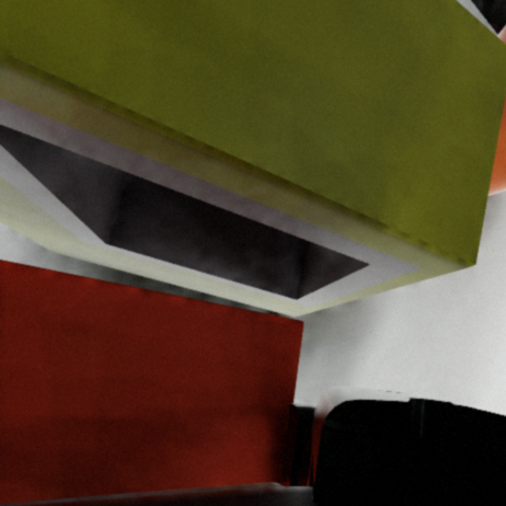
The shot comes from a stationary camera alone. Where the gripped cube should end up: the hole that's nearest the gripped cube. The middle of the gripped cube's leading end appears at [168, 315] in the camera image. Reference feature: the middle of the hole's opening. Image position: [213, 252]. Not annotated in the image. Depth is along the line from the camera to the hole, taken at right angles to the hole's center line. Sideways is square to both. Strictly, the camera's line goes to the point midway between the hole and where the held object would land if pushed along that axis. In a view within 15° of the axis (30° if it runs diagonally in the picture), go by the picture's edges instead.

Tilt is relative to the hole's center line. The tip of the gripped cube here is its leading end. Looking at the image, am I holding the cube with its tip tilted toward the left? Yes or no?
Yes

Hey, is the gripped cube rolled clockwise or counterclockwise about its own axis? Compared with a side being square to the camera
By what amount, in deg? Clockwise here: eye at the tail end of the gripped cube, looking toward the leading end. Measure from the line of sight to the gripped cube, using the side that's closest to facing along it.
Counterclockwise, 4°

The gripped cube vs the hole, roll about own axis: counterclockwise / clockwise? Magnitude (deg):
Clockwise, 2°

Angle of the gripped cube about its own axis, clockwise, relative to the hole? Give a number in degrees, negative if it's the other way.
2

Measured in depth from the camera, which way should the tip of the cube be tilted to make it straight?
Toward the camera

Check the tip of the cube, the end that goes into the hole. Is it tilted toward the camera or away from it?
Away from it

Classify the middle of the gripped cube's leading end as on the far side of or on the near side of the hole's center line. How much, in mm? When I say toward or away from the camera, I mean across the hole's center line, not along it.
Far side, 12.3 mm

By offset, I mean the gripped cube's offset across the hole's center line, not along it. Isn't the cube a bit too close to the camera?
No

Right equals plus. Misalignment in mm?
-5.7 mm

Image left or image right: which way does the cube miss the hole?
Image left
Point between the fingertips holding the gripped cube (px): [150, 421]
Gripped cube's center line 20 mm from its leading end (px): [152, 395]

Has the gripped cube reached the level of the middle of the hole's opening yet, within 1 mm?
No
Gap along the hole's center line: 16.0 mm
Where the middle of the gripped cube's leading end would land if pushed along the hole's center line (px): [184, 255]
